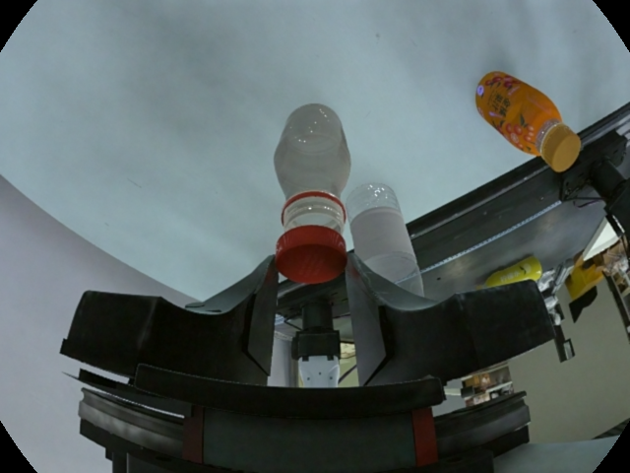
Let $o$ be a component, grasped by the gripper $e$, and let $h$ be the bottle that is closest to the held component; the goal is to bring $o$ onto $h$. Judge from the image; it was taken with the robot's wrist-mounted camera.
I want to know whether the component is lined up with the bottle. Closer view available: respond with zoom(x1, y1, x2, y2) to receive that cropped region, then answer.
zoom(250, 190, 360, 300)
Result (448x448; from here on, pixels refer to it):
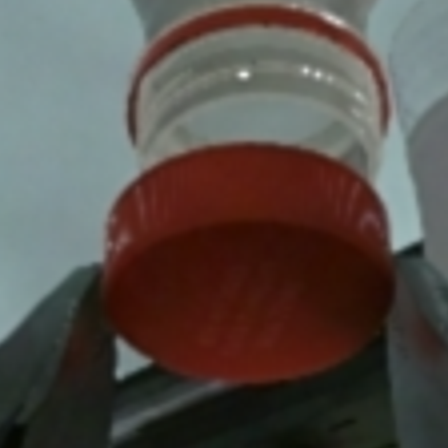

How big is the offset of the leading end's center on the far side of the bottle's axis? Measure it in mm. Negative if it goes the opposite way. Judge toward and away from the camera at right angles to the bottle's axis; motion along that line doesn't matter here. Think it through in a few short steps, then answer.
Leading end at (247, 240), bottle at (260, 177)
Gap along the axis ≈ 9.6 mm
Pushed straight on, it lands at (246, 187)
Its miss has a component of 9.7 px away from the camera
Scale that way ≈ 4.5 px/mm
Offset = 9.7 / 4.5 = 2.2 mm
Answer: 2.2

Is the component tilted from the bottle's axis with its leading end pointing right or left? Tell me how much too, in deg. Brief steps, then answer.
Leading end at (247, 240)
10 mm back along its center line: (249, 299)
If it were straight, that would be at (249, 300)
The difference has a component of 0.3 px right
At about 7.46 px/mm, that's 0.3 / 7.46 = 0.0 mm
Its back end leans asin(0.0 / 10) = 0° that way
Answer: 0°

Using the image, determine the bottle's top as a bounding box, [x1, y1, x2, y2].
[142, 93, 378, 248]

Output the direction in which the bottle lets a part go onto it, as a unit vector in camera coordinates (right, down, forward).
[-0.03, -0.77, 0.64]

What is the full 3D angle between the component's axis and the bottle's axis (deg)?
1°
